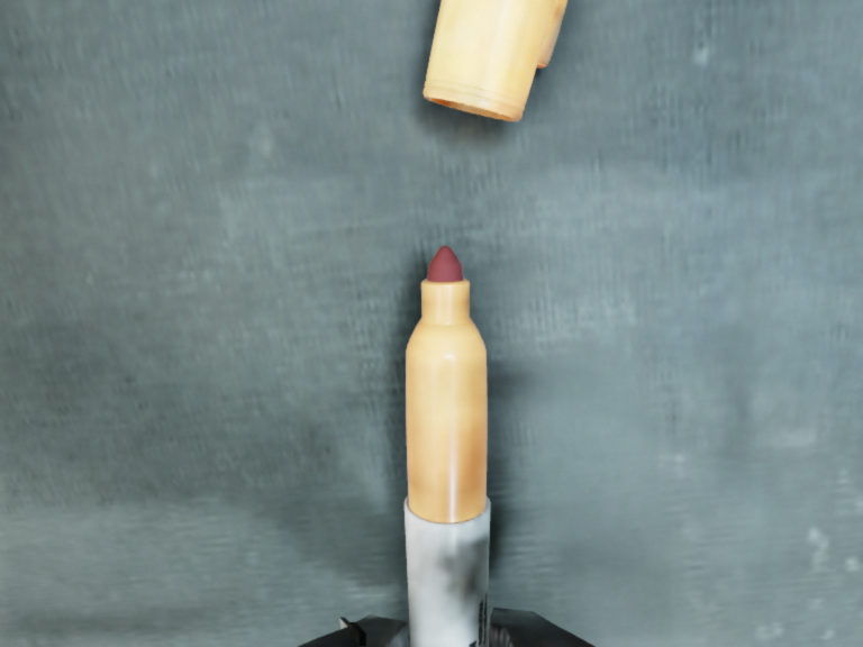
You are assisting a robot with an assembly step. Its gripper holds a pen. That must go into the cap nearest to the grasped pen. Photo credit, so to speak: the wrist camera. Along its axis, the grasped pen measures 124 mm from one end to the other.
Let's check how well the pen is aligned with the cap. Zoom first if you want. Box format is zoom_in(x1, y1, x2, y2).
zoom_in(230, 0, 740, 510)
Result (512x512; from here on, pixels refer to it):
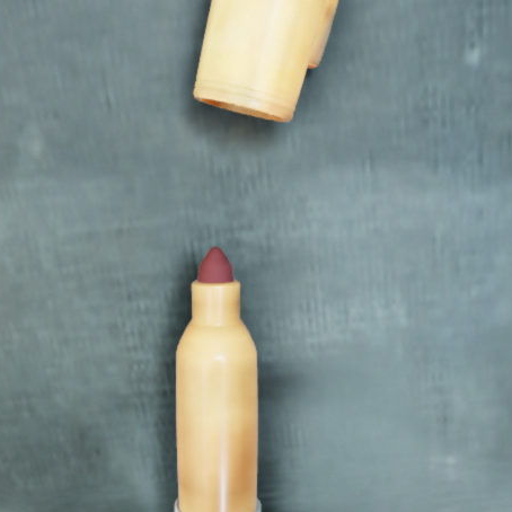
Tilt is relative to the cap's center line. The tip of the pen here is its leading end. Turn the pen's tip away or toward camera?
toward
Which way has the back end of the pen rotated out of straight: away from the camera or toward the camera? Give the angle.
Toward the camera, 5°
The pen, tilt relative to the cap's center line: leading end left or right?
left
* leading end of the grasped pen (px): (215, 246)
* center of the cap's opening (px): (241, 110)
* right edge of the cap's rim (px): (284, 120)
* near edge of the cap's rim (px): (242, 106)
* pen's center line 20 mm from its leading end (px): (216, 392)
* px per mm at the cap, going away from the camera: 0.6
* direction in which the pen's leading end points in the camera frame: [-0.01, -0.98, -0.22]
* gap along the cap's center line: 17 mm
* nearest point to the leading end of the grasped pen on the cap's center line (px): (210, 239)
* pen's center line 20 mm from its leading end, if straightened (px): (181, 383)
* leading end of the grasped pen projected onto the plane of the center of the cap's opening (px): (249, 109)
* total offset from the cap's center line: 5 mm
